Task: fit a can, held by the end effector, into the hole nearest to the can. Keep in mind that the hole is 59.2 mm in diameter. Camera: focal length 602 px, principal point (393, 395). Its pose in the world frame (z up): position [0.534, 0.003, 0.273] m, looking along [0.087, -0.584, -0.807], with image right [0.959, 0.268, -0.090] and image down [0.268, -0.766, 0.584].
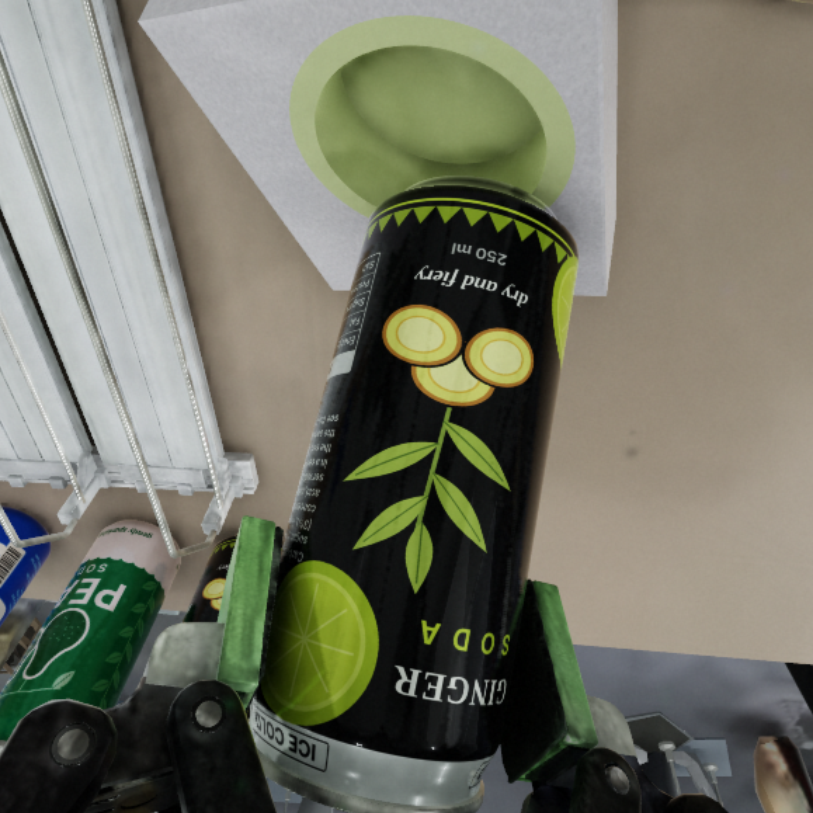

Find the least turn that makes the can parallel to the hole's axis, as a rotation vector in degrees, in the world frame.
[-6, -1, -1]
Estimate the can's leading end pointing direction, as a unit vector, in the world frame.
[-0.02, 0.64, -0.77]
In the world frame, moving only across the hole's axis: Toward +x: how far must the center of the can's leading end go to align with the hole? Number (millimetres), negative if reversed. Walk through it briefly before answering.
Move to the right ≈ -16.9 mm, along [0.99, 0.09, 0.06]
Move further from the camera ≈ -16.6 mm, along [0.11, -0.82, -0.56]
x: -16.9 × 0.99 + -16.6 × 0.11 = -18.6 mm
Final answer: -18.6
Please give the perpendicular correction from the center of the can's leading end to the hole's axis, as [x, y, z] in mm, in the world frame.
[-18.6, 12.1, 8.2]
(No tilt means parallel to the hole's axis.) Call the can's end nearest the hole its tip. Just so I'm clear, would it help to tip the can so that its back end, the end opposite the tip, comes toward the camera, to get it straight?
Yes
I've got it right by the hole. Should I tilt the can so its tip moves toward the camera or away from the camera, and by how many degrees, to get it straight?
Tip away from the camera, 6°
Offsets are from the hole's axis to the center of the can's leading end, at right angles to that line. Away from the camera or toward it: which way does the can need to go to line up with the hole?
toward
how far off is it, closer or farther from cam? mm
farther, 16.6 mm
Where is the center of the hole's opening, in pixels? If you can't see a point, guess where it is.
(427, 151)
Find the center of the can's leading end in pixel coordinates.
(475, 227)
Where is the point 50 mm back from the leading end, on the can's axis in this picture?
(438, 398)
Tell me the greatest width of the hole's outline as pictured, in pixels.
236 px
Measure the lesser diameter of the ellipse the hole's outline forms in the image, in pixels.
174 px
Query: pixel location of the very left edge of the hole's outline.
(314, 125)
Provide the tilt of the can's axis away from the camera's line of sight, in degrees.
59°
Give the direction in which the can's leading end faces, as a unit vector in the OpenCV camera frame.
[0.22, -0.94, 0.25]
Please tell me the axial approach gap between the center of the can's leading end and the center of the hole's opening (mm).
6.6 mm
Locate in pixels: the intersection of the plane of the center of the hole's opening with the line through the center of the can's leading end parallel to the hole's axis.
(479, 207)
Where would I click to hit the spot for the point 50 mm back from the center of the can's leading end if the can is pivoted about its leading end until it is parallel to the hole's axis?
(439, 391)
